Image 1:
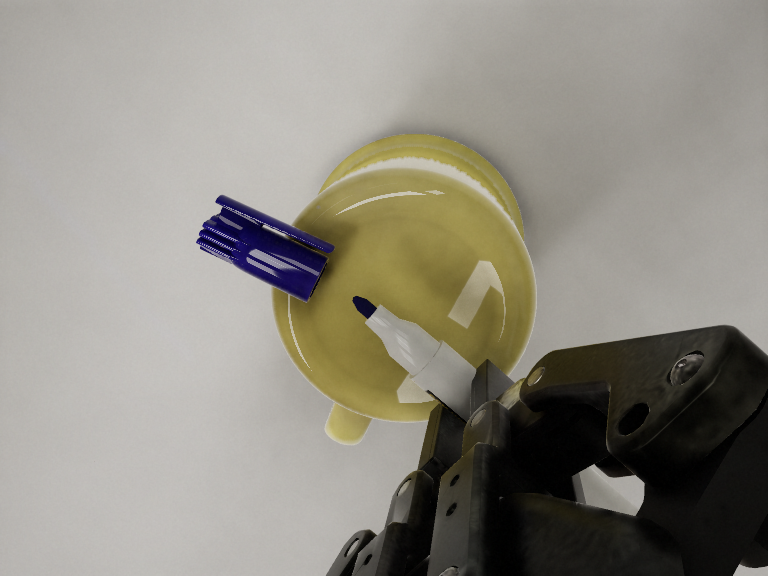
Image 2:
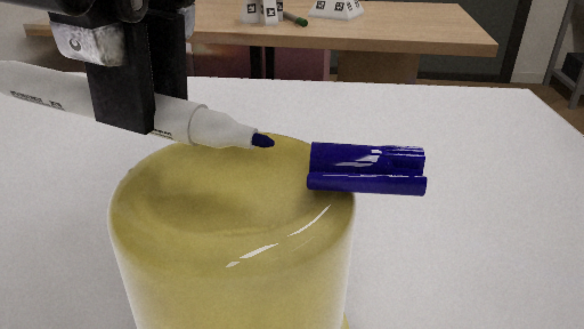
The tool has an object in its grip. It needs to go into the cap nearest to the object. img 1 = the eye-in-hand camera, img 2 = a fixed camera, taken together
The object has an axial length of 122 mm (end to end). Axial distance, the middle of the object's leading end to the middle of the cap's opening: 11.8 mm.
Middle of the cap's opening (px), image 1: (318, 280)
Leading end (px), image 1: (353, 297)
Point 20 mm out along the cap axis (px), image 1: (376, 308)
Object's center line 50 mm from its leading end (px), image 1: (479, 405)
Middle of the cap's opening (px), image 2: (310, 164)
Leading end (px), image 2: (274, 144)
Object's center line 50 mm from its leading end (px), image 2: (147, 112)
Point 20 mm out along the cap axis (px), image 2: (253, 161)
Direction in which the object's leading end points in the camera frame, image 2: [0.93, 0.24, -0.26]
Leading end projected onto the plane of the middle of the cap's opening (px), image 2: (310, 145)
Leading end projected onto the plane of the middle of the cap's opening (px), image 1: (316, 279)
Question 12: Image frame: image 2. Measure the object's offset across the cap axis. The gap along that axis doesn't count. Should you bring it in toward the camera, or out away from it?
Out away from it
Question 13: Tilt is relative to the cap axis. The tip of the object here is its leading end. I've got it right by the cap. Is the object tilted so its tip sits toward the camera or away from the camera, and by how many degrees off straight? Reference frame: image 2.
Tip toward the camera, 10°
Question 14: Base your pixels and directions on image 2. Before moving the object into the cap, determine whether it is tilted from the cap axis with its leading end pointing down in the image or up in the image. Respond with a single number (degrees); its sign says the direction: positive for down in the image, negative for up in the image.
11
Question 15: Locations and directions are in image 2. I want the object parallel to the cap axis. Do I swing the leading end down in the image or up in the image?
Up
